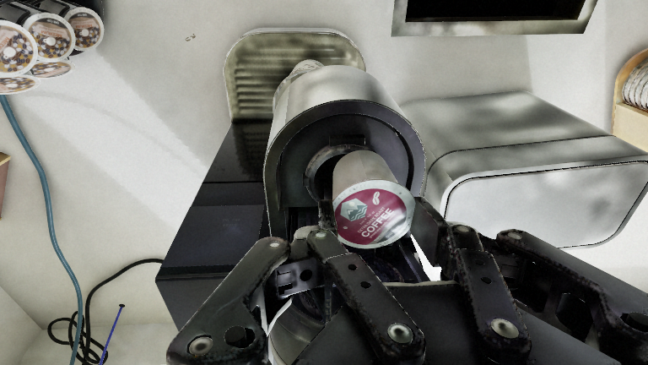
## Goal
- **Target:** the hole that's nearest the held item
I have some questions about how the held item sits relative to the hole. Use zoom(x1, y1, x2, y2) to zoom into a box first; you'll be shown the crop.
zoom(270, 80, 430, 240)
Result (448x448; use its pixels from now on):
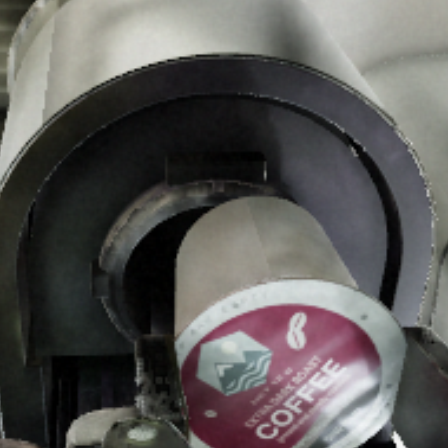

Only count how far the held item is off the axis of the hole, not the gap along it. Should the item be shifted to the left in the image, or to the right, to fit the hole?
It should be shifted to the left.

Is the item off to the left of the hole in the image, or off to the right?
It's off to the right.

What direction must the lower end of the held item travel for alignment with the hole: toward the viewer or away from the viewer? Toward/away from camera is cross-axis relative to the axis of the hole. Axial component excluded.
Away

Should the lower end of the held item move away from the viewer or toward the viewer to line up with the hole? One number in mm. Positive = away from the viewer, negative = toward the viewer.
8.7
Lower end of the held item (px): [252, 262]
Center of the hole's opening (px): [212, 285]
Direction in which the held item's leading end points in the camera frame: [-0.05, -0.56, 0.83]
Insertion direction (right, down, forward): [-0.06, -0.56, 0.83]
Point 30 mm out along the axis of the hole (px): [227, 359]
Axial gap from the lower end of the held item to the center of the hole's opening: 7.2 mm
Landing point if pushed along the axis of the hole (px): [247, 247]
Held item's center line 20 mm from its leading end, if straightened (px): [266, 311]
